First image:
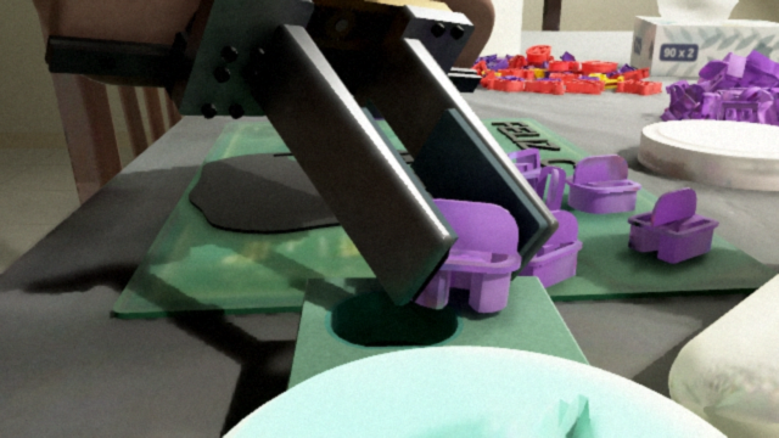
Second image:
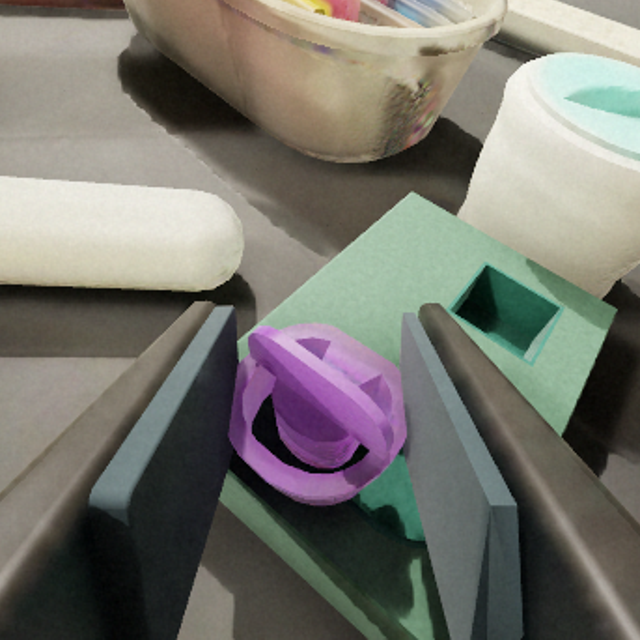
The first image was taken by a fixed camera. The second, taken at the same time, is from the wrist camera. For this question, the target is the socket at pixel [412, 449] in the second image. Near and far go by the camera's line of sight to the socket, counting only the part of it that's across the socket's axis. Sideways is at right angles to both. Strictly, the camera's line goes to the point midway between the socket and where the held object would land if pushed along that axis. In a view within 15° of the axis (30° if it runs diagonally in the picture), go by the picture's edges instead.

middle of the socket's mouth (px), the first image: (394, 318)
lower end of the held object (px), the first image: (454, 293)
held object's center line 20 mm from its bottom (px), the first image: (464, 214)
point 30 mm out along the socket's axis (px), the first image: (395, 194)
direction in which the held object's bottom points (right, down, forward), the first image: [-0.09, 0.97, 0.24]
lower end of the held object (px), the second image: (318, 428)
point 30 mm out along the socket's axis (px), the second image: (474, 364)
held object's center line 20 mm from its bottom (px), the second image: (317, 372)
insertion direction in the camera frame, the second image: [-0.15, 0.62, 0.77]
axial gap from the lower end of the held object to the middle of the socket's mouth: 1.9 mm
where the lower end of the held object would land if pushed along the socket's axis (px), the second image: (316, 433)
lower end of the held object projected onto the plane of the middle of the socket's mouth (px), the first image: (454, 300)
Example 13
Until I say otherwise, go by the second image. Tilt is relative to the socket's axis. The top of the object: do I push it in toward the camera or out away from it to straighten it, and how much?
Out away from the camera, 4 degrees
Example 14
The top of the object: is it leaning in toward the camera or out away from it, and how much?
In toward the camera, 4 degrees
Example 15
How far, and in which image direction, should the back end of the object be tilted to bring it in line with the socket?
6° to the right
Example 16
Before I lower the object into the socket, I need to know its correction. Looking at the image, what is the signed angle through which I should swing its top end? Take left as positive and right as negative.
-6°
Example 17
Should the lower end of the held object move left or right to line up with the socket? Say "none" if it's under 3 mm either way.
right
